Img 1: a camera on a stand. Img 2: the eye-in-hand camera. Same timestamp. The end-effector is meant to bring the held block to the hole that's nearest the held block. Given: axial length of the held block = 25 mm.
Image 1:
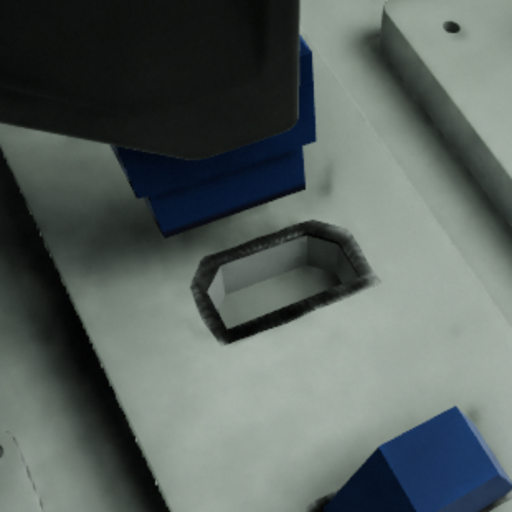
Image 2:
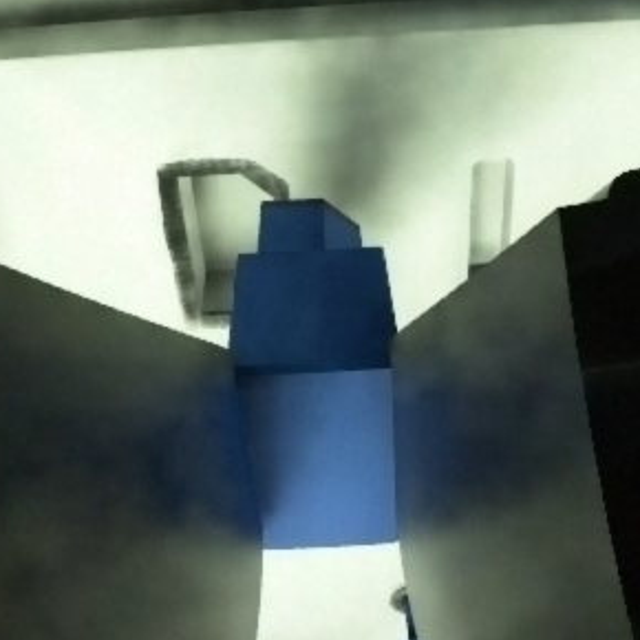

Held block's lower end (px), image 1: (223, 186)
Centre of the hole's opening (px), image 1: (280, 274)
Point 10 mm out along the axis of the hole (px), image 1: (278, 231)
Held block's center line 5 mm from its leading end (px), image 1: (217, 162)
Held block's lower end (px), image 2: (315, 279)
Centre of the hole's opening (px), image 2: (233, 248)
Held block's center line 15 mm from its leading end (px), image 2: (318, 381)
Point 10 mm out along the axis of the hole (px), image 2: (229, 306)
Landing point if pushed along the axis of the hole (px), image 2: (311, 218)
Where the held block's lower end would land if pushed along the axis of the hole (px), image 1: (229, 234)
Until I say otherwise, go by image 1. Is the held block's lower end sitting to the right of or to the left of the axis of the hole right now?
Left
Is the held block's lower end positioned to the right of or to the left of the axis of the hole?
Left
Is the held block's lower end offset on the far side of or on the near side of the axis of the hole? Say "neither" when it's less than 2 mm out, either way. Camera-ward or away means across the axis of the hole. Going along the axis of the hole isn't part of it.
Far side
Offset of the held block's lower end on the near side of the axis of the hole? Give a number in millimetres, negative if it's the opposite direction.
-7
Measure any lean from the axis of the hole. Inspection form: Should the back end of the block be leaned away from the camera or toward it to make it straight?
The back end should be leaned 2° away from the camera.
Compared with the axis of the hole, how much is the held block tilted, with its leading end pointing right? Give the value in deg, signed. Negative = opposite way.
+3
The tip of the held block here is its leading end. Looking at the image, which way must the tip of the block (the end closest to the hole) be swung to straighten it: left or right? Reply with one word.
left
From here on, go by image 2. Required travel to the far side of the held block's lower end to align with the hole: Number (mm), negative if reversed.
+4
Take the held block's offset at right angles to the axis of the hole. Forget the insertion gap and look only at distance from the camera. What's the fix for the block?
Move it away from the camera.
